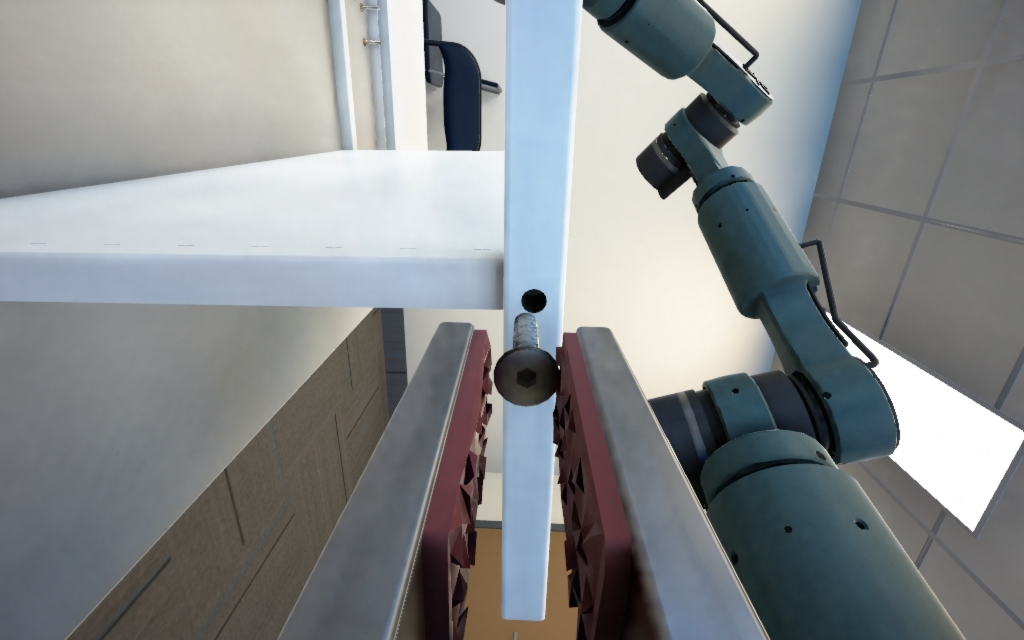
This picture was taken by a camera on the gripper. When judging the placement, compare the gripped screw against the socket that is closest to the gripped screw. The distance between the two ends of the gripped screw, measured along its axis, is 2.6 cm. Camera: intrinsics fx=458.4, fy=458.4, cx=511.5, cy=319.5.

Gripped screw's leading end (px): [525, 322]
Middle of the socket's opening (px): [533, 301]
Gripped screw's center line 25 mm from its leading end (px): [526, 375]
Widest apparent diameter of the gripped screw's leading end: 23 px
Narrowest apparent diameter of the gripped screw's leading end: 22 px
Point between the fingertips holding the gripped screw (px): [523, 376]
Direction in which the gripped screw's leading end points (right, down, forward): [0.02, -0.33, 0.94]
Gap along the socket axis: 20.0 mm
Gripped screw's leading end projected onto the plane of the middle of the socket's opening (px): [526, 290]
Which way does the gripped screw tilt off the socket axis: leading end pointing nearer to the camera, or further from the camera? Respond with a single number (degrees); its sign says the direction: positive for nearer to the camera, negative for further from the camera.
-4
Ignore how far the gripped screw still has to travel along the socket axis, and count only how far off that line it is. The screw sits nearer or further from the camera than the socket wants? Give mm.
Nearer, 2.9 mm.
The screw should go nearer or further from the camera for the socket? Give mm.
Further, 2.9 mm.
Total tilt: 4°
